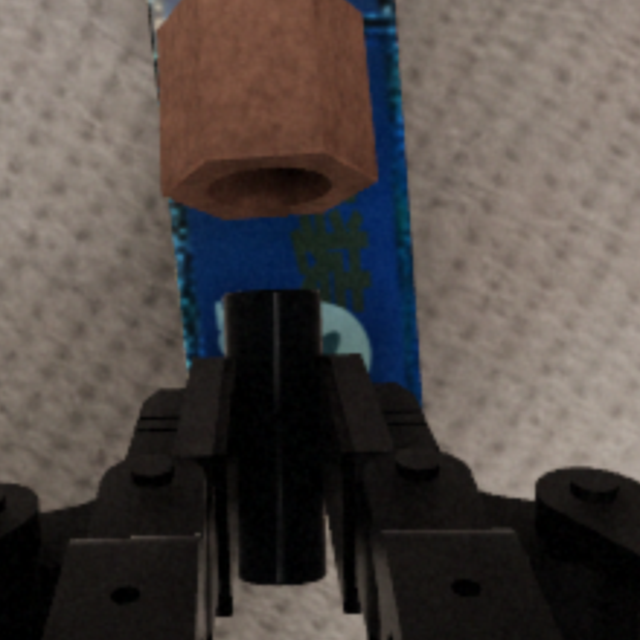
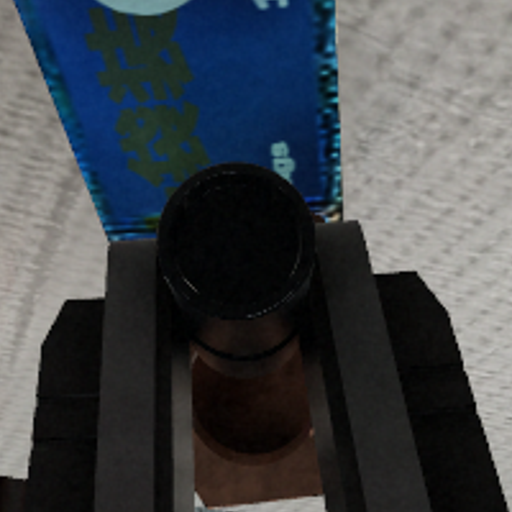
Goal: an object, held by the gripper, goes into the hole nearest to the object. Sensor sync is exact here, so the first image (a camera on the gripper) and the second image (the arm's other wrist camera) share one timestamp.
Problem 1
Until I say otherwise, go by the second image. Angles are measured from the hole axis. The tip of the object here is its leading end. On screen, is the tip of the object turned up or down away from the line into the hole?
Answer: down
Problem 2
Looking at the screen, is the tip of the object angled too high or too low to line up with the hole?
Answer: Too low
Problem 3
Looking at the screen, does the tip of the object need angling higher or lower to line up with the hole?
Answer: Higher
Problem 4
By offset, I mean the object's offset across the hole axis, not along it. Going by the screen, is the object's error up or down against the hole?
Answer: The error is up on the screen.
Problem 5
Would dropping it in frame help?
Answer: Yes
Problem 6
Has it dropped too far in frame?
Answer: No
